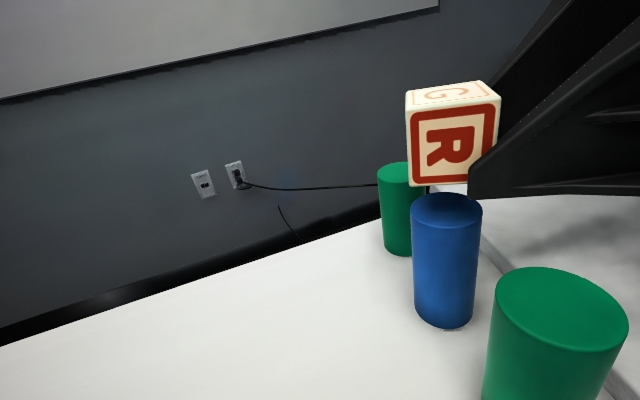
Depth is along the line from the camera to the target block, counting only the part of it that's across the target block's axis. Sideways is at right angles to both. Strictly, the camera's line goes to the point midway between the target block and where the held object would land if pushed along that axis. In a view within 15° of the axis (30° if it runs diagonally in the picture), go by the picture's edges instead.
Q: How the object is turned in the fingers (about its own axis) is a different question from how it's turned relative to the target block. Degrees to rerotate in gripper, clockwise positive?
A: -12°
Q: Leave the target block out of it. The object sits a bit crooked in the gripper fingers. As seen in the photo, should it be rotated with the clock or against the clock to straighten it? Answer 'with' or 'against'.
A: against
